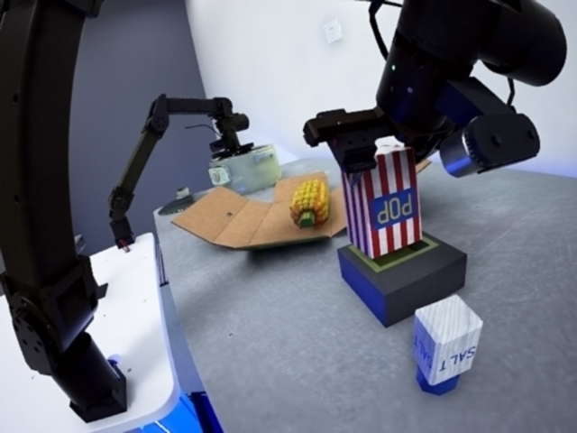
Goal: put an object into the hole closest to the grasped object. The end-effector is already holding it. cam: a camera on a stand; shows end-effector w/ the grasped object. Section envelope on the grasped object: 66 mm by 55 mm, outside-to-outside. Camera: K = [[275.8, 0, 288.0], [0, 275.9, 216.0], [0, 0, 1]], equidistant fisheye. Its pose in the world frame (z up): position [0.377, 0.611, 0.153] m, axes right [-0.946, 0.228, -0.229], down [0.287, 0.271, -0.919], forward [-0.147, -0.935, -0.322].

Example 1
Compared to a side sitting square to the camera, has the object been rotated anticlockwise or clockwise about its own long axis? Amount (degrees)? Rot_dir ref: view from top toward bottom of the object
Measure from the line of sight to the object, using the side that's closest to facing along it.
anticlockwise, 30°

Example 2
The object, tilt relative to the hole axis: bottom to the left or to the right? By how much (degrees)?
left, 1°

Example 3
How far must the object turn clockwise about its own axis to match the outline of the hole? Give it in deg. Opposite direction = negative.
0

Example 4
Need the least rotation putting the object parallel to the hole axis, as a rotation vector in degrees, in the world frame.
[0, 1, 0]

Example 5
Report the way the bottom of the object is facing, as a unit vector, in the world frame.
[0.02, 0.00, -1.00]

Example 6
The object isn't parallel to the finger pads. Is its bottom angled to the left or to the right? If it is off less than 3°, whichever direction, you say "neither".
neither

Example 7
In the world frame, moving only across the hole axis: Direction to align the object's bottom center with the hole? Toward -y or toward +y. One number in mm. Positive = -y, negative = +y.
-2.8

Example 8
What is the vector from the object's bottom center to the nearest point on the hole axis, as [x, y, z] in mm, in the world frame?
[-8.6, 2.8, 0.0]
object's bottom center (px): (384, 240)
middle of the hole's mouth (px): (392, 246)
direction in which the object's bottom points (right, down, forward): [0.21, 0.92, 0.32]
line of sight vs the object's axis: 63°
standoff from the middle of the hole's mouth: 9.9 mm
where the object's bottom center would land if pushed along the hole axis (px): (385, 247)
